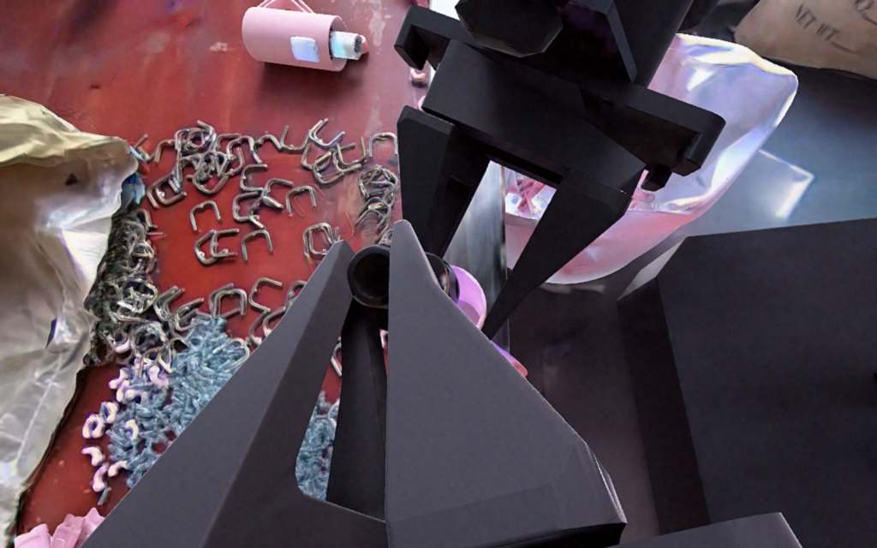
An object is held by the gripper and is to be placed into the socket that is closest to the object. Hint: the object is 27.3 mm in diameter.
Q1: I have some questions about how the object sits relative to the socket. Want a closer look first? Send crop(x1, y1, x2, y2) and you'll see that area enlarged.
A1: crop(280, 130, 510, 360)
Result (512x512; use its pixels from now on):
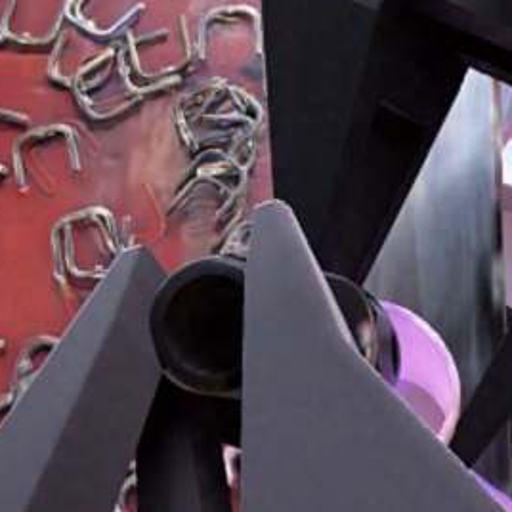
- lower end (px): (316, 361)
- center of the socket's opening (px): (362, 392)
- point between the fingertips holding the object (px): (222, 260)
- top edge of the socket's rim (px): (362, 308)
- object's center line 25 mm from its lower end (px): (277, 347)
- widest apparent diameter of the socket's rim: 173 px
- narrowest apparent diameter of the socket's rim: 166 px
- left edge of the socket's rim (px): (277, 393)
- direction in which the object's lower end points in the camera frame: [0.17, 0.12, 0.98]
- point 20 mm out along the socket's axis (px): (349, 366)

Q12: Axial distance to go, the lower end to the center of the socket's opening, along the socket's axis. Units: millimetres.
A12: Unclear from nearly end-on: about 0 to 11 mm. A look from the side would help.
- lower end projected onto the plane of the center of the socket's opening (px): (320, 367)

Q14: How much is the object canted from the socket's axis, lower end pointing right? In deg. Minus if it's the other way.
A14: 4

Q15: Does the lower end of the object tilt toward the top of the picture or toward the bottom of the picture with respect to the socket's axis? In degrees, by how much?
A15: 8° up

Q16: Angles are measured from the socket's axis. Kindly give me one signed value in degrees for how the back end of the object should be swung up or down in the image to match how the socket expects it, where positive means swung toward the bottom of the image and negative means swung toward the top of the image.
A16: -8°

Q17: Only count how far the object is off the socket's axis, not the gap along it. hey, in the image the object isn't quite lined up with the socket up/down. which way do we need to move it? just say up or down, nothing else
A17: down

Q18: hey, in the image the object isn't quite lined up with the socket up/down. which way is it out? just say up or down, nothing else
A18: up
